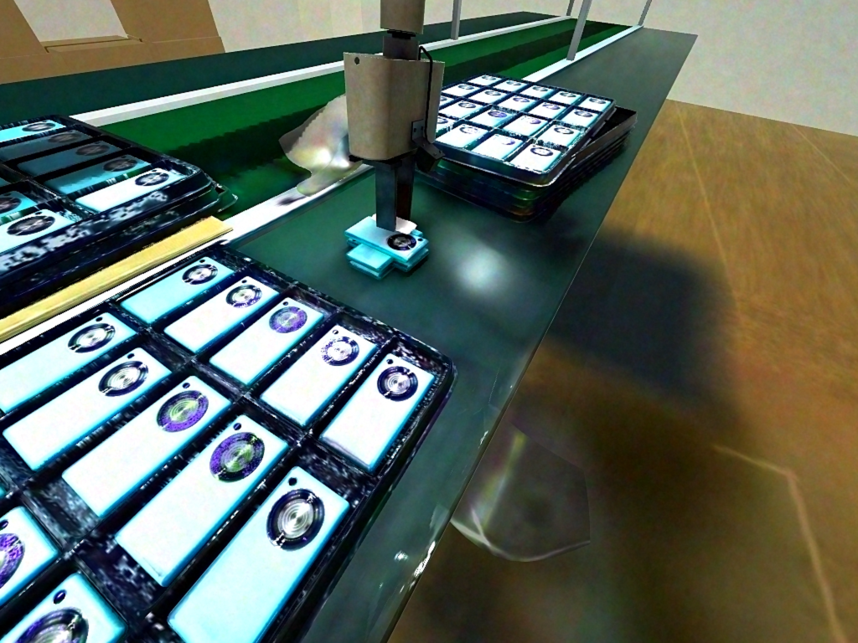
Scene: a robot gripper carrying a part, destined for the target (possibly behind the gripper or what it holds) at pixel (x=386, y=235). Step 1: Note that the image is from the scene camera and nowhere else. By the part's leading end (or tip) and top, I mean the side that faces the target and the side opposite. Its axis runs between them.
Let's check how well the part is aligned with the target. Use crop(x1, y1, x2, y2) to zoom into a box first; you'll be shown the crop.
crop(310, 140, 460, 290)
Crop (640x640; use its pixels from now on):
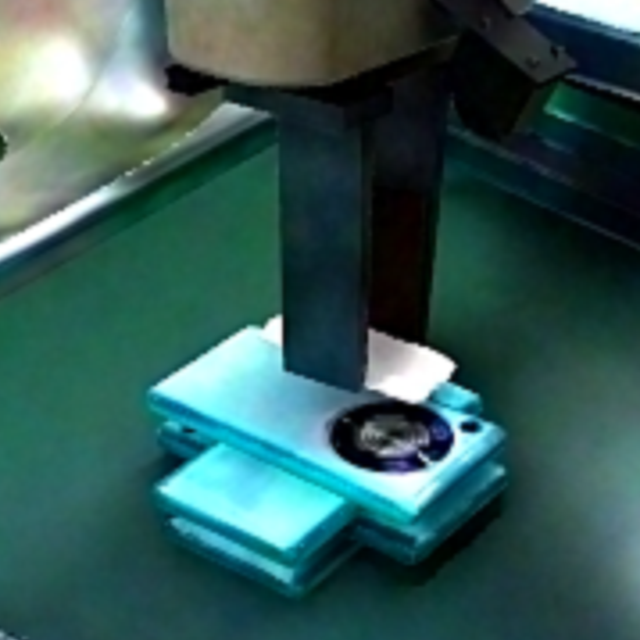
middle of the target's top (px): (325, 407)
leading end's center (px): (357, 357)
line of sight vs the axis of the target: 57°
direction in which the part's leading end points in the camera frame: [-0.19, 0.73, 0.65]
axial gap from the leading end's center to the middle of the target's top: 11 mm
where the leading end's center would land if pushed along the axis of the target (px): (357, 387)
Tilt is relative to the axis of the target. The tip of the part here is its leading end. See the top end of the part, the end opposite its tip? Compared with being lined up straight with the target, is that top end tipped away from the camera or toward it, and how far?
Away from the camera, 5 degrees.
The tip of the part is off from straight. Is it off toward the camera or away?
toward
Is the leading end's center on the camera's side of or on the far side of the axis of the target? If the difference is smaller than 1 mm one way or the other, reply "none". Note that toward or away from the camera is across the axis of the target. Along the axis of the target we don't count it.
far side
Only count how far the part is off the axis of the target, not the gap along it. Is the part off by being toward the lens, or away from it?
Away from the lens, 12 mm.
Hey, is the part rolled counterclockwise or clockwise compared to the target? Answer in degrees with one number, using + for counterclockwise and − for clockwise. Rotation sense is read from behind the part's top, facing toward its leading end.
6
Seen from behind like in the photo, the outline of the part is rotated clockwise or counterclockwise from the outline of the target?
counterclockwise
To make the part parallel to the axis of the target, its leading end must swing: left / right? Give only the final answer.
right
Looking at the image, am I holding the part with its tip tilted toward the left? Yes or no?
Yes
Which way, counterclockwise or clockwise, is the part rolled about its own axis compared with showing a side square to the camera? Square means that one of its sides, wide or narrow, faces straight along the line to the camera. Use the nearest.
clockwise
